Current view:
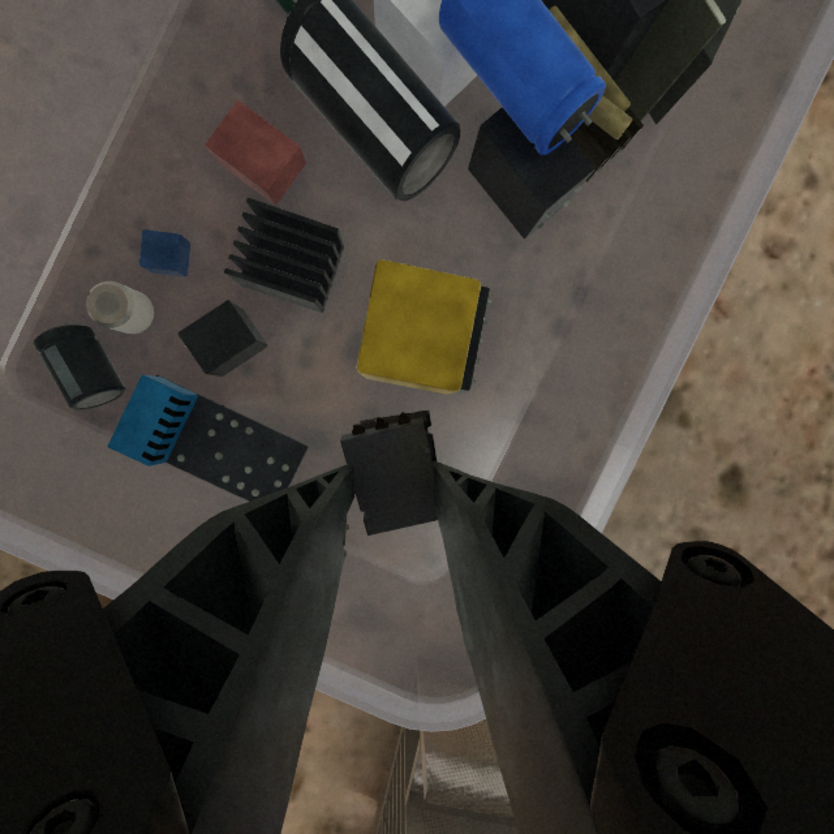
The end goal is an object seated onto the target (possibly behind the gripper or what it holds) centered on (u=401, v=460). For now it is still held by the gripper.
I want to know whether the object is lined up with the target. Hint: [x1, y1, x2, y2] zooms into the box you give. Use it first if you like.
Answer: [250, 350, 460, 560]
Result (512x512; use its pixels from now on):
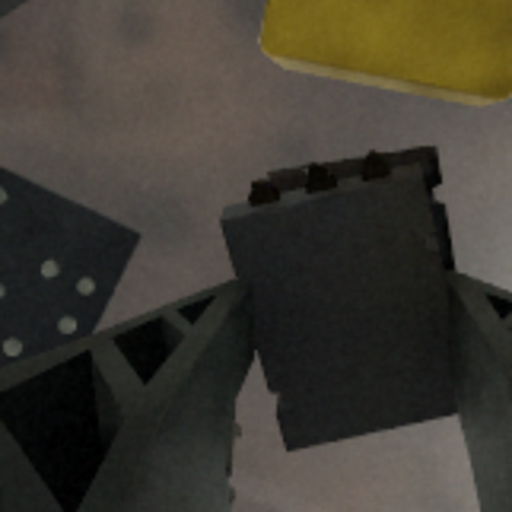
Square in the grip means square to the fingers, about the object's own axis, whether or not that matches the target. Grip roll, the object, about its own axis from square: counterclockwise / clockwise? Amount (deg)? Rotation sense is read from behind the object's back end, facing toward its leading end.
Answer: Counterclockwise, 12.2°
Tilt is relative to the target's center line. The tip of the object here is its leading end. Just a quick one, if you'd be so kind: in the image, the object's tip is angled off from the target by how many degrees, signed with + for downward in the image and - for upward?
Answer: -15.0°
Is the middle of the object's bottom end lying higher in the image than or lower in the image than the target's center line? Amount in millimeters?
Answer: Lower, 1.5 mm
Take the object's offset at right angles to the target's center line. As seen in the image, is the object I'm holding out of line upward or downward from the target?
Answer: downward
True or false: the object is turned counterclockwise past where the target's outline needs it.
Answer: True
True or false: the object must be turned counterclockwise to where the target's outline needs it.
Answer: False
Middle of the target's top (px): (369,268)
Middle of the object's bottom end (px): (352,299)
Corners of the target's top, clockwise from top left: (265,170), (438,143), (472,366), (300,394)
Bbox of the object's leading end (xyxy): [225, 161, 470, 427]
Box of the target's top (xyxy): [265, 143, 472, 394]
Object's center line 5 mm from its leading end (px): (352,320)
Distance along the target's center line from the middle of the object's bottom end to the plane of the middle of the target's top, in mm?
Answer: Can't tell exactly from nearly end-on: roughly 6 to 19 mm. A look from the side would help.
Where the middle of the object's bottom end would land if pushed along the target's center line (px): (353,282)
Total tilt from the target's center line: 15.0°
